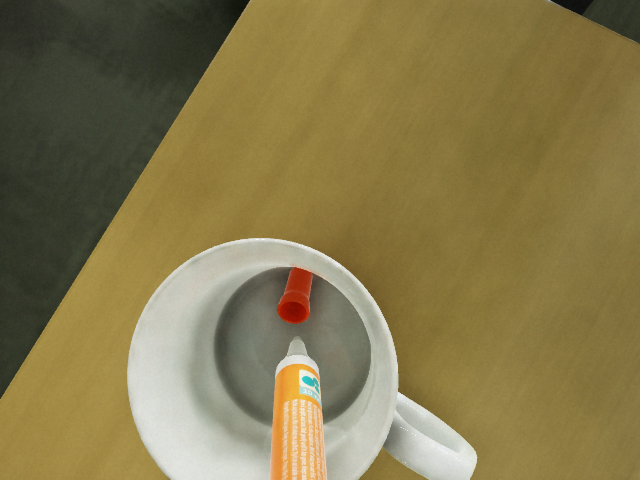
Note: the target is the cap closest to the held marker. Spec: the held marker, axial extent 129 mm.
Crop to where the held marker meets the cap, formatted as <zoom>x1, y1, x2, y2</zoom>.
<zoom>210, 280, 340, 410</zoom>
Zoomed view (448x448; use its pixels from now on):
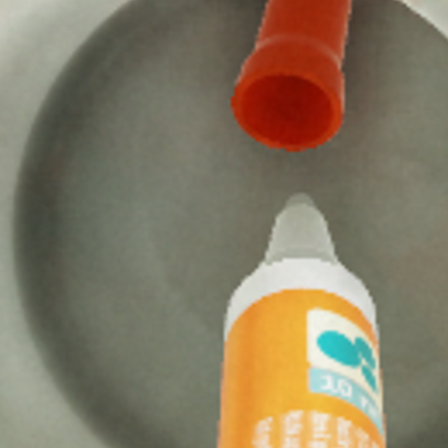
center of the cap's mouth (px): x=287, y=109
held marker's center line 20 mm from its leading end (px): x=300, y=296
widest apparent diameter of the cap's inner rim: 94 px
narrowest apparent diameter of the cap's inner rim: 67 px
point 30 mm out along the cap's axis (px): x=251, y=280
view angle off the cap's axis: 44°
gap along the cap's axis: 0.0193 m
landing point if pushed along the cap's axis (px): x=319, y=98
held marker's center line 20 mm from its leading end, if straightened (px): x=276, y=331
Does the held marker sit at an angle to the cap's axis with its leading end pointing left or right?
left
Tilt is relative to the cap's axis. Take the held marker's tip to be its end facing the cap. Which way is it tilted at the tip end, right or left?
left
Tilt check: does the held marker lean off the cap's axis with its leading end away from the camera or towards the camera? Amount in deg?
17° away
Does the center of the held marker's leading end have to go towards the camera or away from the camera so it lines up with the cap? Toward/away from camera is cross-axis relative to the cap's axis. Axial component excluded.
away
